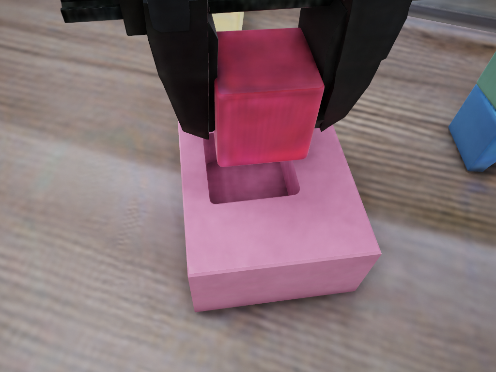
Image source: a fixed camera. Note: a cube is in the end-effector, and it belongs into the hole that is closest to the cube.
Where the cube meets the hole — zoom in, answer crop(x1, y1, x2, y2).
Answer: crop(180, 30, 420, 270)
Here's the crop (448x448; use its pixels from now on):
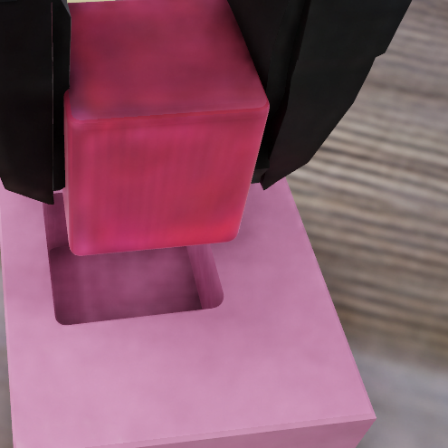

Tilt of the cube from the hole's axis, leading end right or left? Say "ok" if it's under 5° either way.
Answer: ok

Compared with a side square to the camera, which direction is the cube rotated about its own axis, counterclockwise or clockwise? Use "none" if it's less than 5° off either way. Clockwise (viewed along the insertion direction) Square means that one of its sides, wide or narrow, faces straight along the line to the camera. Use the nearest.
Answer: Counterclockwise

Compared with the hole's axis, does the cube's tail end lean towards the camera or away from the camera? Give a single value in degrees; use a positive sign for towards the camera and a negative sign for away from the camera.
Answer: -1

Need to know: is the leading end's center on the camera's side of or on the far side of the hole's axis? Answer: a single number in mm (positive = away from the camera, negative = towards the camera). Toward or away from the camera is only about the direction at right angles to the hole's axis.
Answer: 2.9

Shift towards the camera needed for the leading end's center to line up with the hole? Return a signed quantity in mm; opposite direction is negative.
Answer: 2.9

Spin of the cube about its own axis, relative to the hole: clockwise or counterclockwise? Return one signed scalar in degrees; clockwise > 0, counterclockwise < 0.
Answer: 1
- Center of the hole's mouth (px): (129, 247)
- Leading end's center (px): (143, 189)
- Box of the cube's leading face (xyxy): [55, 129, 240, 260]
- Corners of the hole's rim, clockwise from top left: (41, 192), (192, 180), (227, 308), (56, 326)
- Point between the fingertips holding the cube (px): (143, 153)
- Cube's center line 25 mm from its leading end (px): (152, 75)
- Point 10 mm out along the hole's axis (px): (132, 213)
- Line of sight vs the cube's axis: 45°
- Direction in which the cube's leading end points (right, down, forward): [-0.04, 0.60, 0.80]
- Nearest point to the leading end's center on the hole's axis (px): (133, 200)
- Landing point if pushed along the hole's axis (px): (138, 237)
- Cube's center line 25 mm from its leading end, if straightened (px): (153, 78)
